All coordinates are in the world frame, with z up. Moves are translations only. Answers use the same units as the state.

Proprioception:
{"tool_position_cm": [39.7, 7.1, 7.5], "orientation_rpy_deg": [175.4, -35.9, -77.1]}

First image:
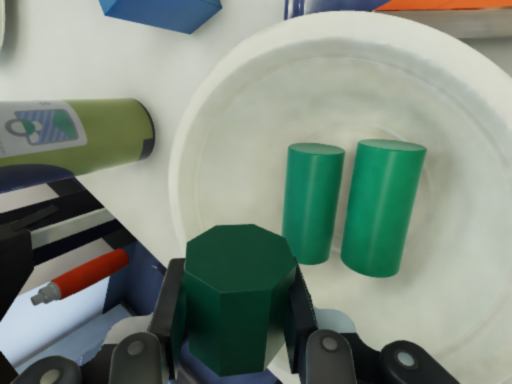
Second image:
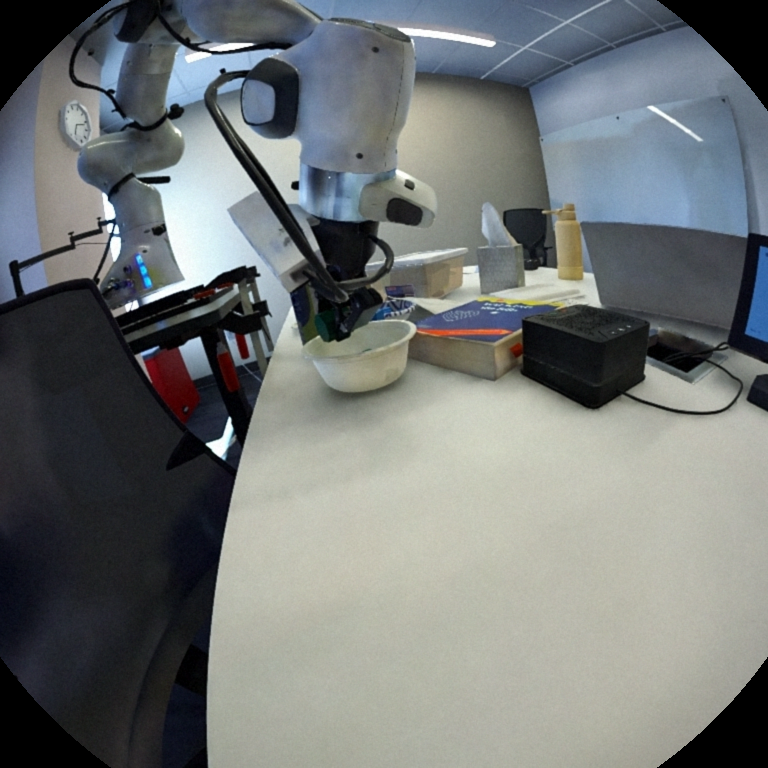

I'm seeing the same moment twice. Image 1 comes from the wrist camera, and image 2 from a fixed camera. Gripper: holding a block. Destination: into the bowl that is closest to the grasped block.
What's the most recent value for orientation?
[175.4, -35.9, -77.1]
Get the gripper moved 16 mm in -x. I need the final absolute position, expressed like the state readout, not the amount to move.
[38.1, 7.1, 7.5]
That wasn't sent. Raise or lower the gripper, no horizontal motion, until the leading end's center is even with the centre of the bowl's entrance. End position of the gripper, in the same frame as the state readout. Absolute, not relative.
[39.7, 7.1, 7.0]
